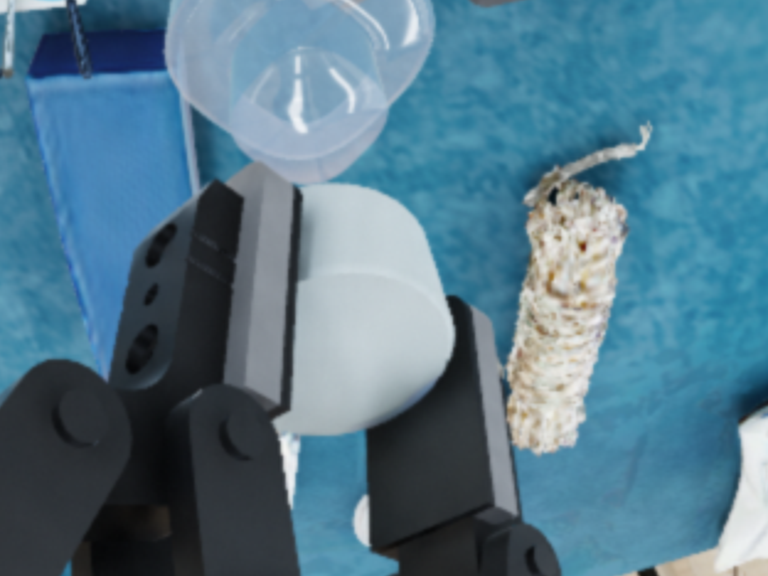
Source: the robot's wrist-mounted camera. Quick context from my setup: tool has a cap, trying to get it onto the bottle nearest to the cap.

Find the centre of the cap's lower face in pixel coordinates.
[321, 275]

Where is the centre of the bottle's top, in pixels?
[309, 119]

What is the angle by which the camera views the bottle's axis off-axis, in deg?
31.3°

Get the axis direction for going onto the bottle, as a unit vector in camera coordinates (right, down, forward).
[-0.22, -0.56, 0.80]

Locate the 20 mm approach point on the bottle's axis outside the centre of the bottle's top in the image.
[319, 183]

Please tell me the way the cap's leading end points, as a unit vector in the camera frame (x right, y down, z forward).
[-0.24, -0.57, 0.79]

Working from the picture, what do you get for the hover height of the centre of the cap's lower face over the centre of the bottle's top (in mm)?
33.4 mm

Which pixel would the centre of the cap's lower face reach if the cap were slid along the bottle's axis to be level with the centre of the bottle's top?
[304, 155]

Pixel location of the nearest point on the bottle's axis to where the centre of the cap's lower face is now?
[327, 235]

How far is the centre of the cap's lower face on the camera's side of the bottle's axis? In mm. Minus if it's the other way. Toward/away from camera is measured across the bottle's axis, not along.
-7.5
